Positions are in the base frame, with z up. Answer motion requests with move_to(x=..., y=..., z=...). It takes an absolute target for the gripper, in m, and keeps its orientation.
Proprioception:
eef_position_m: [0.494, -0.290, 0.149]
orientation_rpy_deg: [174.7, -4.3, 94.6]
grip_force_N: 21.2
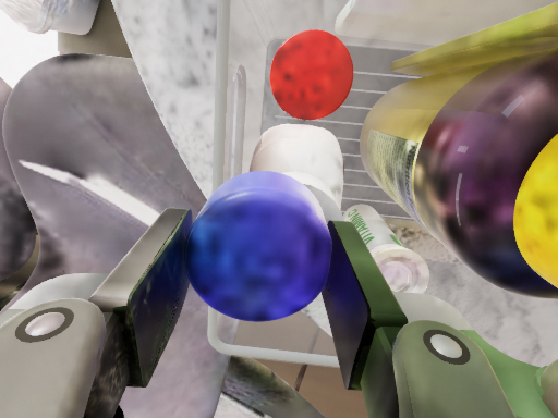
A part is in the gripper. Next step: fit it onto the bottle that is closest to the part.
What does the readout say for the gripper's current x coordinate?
0.494
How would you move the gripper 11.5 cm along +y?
move_to(x=0.494, y=-0.175, z=0.149)
